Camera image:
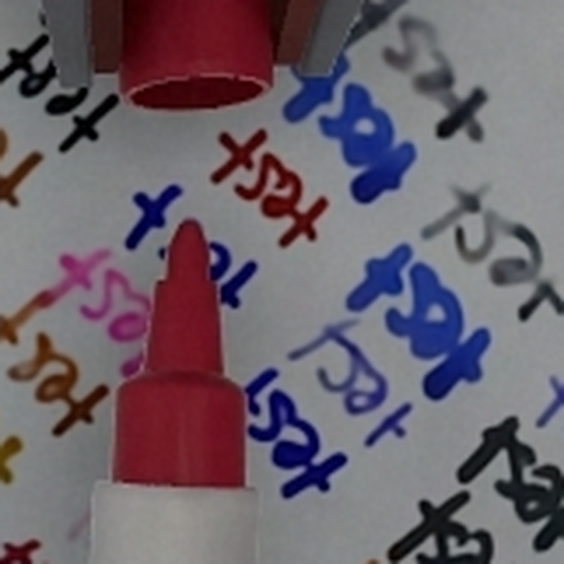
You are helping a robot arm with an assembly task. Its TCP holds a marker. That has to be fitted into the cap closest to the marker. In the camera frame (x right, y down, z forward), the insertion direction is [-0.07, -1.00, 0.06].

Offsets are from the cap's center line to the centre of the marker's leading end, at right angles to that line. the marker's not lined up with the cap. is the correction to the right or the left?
to the right

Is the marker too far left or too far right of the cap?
left

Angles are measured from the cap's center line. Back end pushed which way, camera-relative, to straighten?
Away from the camera.

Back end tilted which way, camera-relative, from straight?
Toward the camera.

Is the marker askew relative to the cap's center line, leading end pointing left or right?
right

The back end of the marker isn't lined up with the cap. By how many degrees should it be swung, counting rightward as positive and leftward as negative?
+7°
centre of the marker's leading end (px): (190, 217)
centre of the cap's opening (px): (196, 94)
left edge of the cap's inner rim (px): (130, 99)
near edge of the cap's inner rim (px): (196, 77)
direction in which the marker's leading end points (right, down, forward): [0.05, -0.99, 0.16]
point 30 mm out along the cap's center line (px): (218, 382)
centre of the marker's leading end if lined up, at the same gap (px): (206, 218)
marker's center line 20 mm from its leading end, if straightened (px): (204, 415)
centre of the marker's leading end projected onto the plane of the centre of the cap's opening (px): (181, 92)
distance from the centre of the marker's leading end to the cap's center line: 2.2 mm
